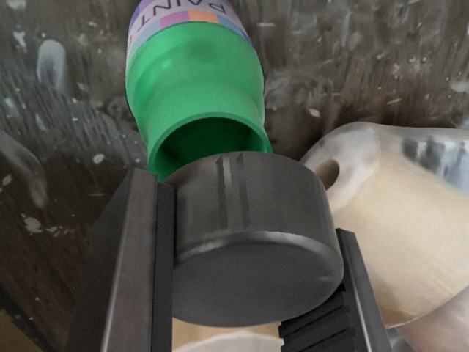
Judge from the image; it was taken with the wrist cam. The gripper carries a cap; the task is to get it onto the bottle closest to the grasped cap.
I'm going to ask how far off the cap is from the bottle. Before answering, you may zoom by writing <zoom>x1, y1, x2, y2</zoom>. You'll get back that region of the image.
<zoom>90, 70, 350, 330</zoom>
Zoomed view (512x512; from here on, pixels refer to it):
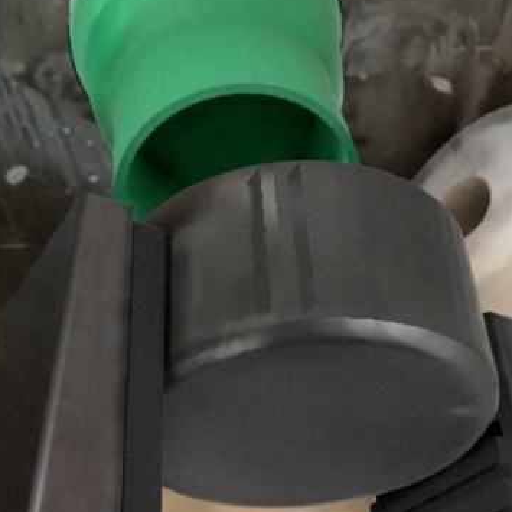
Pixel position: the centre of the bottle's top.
(239, 192)
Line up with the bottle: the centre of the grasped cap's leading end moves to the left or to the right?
Left
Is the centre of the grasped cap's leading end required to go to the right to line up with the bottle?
No
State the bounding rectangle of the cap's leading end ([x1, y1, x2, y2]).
[116, 157, 465, 368]
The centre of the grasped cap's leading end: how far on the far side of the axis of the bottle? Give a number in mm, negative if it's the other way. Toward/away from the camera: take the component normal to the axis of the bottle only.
1.8
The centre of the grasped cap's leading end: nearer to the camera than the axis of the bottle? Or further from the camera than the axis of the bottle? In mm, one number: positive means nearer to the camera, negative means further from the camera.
-1.8
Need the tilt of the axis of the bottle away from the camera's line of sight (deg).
37
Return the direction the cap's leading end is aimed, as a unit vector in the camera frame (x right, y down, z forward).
[-0.08, -0.76, 0.65]
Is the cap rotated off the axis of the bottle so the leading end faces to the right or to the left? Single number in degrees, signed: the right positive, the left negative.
6
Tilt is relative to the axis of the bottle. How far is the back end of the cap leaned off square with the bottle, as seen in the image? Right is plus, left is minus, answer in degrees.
-6°
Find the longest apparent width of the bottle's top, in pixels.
250
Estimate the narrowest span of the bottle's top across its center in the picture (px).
198
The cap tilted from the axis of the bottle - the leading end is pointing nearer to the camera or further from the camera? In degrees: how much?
11° nearer
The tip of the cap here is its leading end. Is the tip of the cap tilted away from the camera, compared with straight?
No
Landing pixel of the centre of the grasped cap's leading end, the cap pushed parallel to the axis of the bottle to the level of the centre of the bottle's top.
(271, 197)
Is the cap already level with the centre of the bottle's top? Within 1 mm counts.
No
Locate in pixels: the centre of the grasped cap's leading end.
(291, 278)
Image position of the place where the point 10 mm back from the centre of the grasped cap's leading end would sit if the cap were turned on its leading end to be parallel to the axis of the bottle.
(309, 349)
